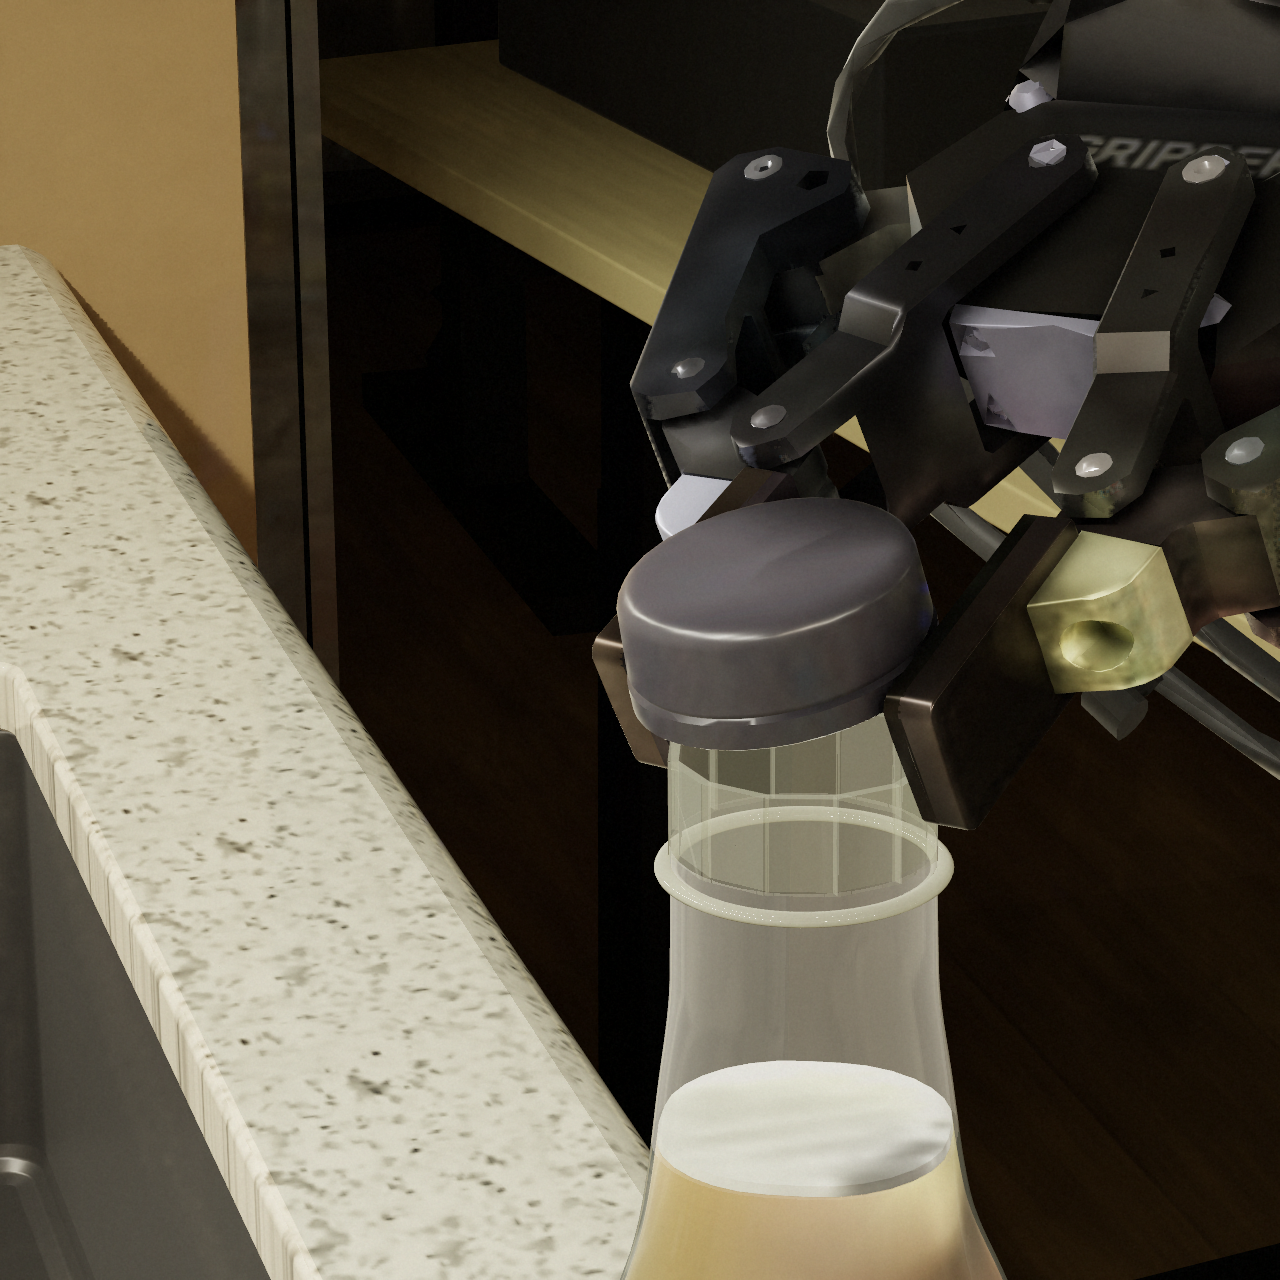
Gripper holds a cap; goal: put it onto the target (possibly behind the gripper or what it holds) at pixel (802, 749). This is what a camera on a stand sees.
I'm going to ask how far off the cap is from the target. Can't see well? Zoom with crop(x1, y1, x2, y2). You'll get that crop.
crop(530, 300, 1090, 860)
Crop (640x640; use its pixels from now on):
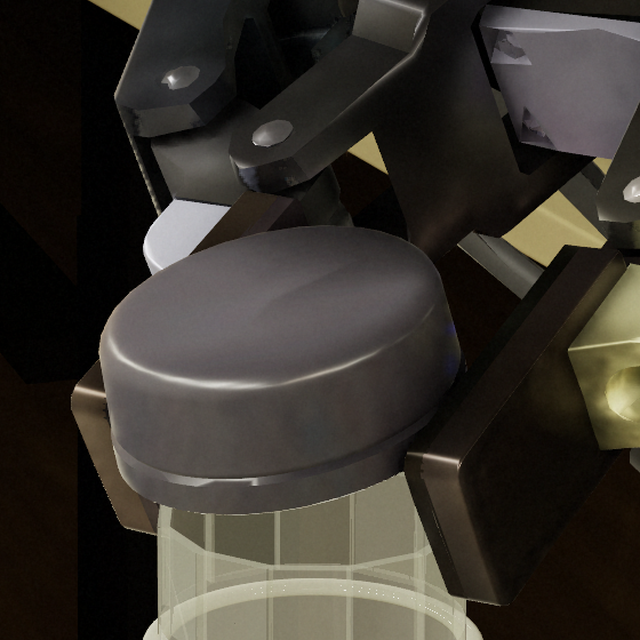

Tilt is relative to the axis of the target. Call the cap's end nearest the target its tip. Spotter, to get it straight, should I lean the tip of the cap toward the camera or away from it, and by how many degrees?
Toward the camera, 7°

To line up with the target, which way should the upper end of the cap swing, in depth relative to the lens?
Away from the lens

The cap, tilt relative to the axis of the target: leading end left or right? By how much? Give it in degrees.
Right, 11 degrees

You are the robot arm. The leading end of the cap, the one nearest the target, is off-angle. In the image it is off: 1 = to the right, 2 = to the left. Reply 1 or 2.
1

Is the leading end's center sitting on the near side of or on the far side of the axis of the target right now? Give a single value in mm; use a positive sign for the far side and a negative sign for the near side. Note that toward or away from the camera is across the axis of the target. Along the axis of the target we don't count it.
1.2
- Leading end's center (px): [295, 425]
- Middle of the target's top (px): [311, 514]
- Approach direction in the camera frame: [0.01, 0.94, 0.33]
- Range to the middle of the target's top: 60.0 cm
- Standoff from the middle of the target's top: 10.0 mm
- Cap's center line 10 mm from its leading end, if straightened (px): [295, 340]
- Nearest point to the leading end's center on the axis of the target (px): [311, 429]
